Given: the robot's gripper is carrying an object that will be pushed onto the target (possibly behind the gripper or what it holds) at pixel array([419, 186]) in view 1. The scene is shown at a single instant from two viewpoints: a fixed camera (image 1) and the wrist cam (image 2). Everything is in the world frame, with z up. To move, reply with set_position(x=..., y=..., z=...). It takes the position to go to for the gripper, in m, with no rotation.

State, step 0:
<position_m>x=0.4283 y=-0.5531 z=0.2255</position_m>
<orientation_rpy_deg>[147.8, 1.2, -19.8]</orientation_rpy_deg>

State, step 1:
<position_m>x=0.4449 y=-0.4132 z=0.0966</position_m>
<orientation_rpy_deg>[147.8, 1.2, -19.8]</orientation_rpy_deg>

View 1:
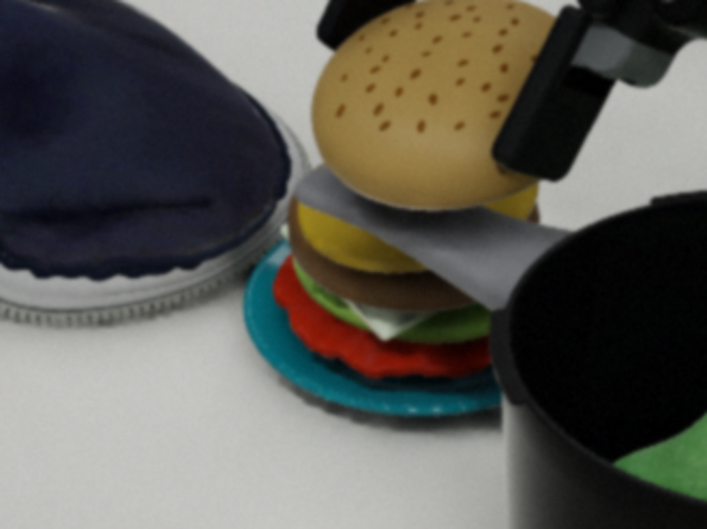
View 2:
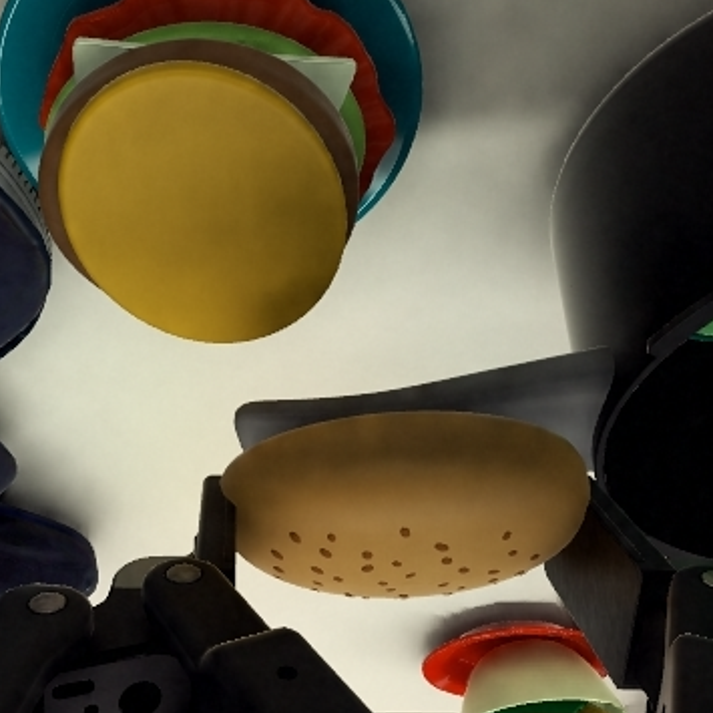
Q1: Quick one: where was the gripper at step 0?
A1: x=0.4283 y=-0.5531 z=0.2255

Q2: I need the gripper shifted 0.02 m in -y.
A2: set_position(x=0.4449, y=-0.4332, z=0.0966)

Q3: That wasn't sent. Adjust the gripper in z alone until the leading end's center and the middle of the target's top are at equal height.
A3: set_position(x=0.4449, y=-0.4132, z=0.0488)
